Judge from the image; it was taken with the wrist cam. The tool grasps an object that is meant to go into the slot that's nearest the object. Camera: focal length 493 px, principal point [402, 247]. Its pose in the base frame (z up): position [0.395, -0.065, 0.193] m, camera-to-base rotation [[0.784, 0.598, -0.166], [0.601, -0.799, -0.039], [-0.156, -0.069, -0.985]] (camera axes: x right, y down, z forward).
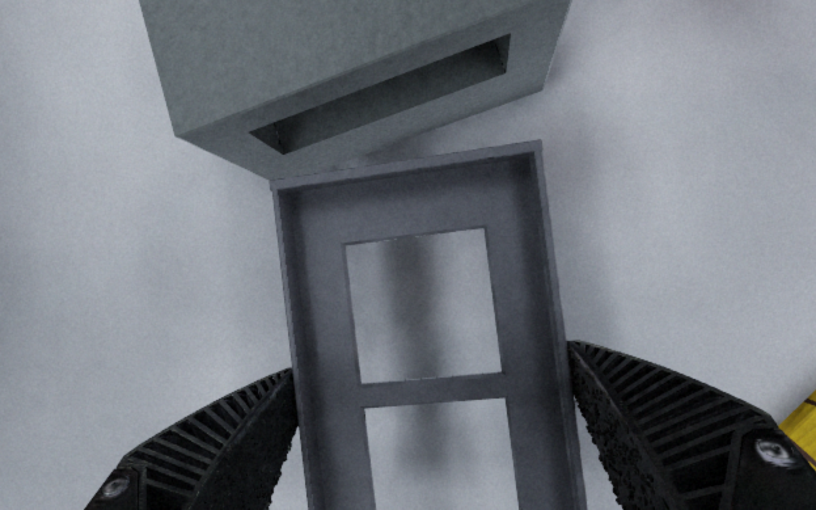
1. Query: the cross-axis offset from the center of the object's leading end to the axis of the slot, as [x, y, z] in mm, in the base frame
[-0.2, -0.2, 0.0]
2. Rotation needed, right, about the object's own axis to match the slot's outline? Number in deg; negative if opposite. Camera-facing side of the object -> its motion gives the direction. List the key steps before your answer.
Across its leading end, its midline runs from [284, 185] to [536, 148]
Matched to the slot, that would run from [284, 185] to [536, 148]
So it's rolled about 0°
=> 0
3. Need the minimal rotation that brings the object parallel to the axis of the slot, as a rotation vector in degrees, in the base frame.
[-2, -3, 11]
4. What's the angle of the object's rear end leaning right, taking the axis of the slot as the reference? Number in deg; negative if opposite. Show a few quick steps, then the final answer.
Leading end at [405, 167]
50 mm back along its center line: [425, 329]
If it were straight, that would be at [455, 324]
The difference has a component of 30.8 px left
At about 3.31 px/mm, that's 30.8 / 3.31 = 9.3 mm
Its rear end leans asin(9.3 / 50) = 11° that way, so its leading end points right
=> -11
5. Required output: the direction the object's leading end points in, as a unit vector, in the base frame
[-0.69, 0.72, 0.06]
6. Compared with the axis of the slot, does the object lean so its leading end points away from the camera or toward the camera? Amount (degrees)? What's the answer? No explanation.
4° toward
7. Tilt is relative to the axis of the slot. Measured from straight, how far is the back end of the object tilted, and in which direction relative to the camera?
4°, away from the camera
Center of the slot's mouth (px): [383, 101]
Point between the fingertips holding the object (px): [431, 335]
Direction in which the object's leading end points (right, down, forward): [-0.12, -0.99, 0.03]
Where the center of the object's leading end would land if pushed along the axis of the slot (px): [384, 100]
